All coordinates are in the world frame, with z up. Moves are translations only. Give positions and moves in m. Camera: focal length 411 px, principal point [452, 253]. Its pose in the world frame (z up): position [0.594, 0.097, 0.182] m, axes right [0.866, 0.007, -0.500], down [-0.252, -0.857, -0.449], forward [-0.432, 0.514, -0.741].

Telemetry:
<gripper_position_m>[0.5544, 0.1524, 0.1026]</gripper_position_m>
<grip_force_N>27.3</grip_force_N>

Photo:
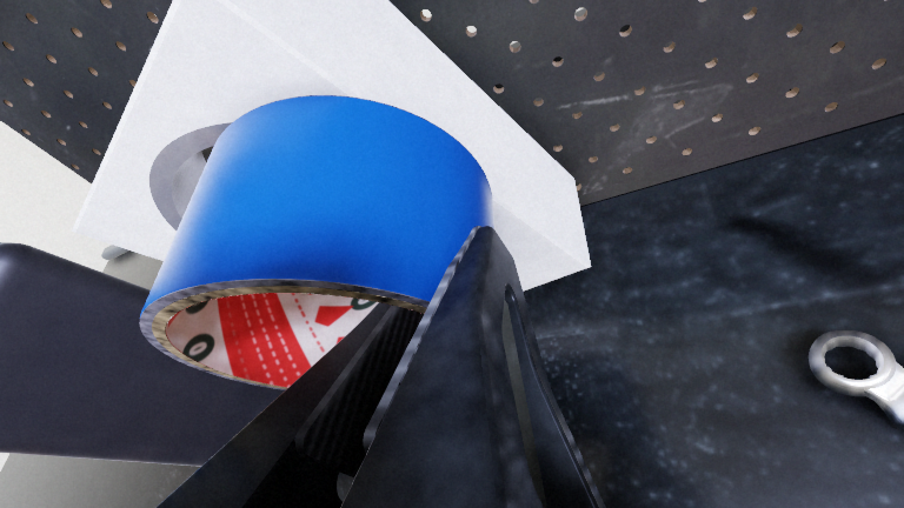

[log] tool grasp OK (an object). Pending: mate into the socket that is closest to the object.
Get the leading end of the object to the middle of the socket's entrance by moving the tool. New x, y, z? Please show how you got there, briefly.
Now at [0.5544, 0.1524, 0.1026]
Move by [-0.0250, 0.0022, -0.0037]
x: 0.5544 - 0.0250 = 0.5294
y: 0.1524 + 0.0022 = 0.1546
z: 0.1026 - 0.0037 = 0.0989
Answer: [0.5294, 0.1546, 0.0989]
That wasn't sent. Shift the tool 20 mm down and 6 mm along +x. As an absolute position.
[0.5604, 0.1524, 0.0826]
